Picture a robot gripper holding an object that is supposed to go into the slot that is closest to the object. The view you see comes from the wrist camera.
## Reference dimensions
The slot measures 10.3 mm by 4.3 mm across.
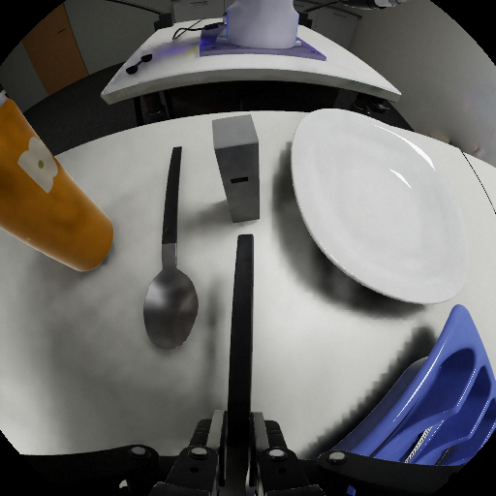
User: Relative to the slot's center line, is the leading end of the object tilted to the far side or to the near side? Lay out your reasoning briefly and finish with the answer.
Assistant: If it were straight, the object would be seen about 66° from end-on
It's seen about 64° from end-on
Its back end leans 66 - 64 = 2° to the near side, so its leading end points to the far side
Final answer: far side
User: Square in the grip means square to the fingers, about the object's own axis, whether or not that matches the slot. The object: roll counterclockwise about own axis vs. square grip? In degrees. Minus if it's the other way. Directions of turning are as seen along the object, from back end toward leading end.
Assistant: 16
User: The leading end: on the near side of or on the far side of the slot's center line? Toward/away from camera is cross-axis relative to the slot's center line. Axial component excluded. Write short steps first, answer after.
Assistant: Leading end at (245, 234), slot at (239, 180)
Gap along the axis ≈ 32.4 mm
Pushed straight in, it lands at (238, 187)
Its miss has a component of 6.9 px to the far side
Scale that way ≈ 1.01 px/mm
Offset = 6.9 / 1.01 = 6.8 mm
Final answer: far side
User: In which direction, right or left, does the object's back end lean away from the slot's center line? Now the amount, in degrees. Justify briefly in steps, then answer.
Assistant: Leading end at (245, 234)
50 mm back along its center line: (241, 329)
If it were straight, that would be at (260, 328)
The difference has a component of 18.8 px left
At about 2.08 px/mm, that's 18.8 / 2.08 = 9.0 mm
Its back end leans asin(9.0 / 50) = 10° that way, so its leading end points right
Final answer: 10 degrees left
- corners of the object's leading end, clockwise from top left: (237, 233), (252, 232), (254, 235), (239, 236)
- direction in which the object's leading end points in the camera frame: [0.04, -0.92, 0.38]
